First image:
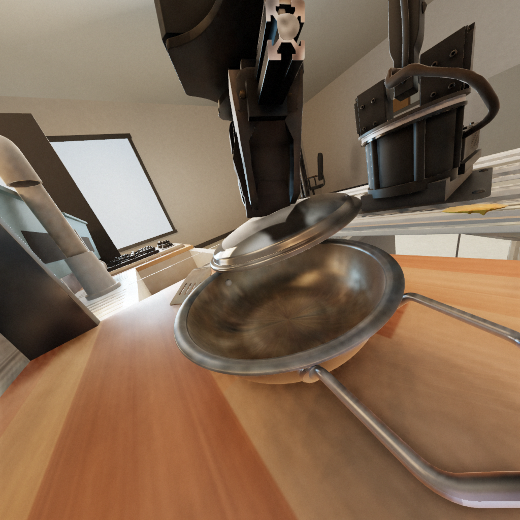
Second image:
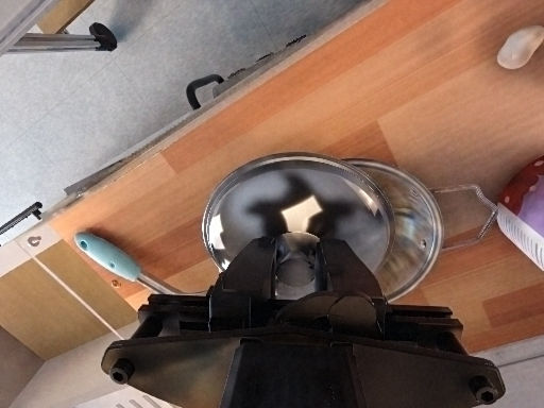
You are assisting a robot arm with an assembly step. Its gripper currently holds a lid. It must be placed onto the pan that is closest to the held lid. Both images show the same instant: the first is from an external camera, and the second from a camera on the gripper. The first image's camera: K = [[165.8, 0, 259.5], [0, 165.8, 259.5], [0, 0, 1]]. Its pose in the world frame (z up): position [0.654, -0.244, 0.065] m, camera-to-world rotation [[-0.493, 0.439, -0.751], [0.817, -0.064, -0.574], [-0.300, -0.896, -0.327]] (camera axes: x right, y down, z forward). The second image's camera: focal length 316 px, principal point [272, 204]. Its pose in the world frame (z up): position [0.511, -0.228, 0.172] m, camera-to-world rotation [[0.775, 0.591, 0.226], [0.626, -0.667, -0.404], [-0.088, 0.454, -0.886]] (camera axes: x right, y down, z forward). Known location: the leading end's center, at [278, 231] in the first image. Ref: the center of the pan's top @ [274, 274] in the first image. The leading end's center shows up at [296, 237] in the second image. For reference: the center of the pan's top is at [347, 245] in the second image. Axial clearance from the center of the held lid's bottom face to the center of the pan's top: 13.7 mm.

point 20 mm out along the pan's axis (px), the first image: [262, 235]
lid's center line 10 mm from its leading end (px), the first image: [271, 216]
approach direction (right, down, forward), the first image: [0.30, 0.90, 0.33]
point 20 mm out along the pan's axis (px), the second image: [352, 269]
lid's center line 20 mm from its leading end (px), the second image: [295, 267]
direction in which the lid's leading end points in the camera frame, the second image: [0.07, -0.56, 0.82]
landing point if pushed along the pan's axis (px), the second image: [296, 223]
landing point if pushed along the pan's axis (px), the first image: [283, 251]
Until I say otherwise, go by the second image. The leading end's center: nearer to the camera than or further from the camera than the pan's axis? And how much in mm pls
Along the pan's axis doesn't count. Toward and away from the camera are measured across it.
nearer, 17 mm
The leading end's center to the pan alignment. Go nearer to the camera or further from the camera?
further
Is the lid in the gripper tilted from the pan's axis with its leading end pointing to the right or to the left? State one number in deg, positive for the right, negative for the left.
+0.4
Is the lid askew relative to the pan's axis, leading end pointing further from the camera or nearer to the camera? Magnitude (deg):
nearer, 7.2°
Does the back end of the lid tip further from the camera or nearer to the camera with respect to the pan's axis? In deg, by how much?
further, 7.2°
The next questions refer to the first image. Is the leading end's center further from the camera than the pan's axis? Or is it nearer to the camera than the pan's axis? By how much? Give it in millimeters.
further, 29 mm
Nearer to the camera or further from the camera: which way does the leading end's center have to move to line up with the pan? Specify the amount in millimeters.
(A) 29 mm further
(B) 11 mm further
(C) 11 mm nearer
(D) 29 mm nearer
D
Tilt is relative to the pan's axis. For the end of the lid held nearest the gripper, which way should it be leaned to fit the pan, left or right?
right
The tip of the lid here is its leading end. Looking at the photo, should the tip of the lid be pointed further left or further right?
It should be pointed further left.
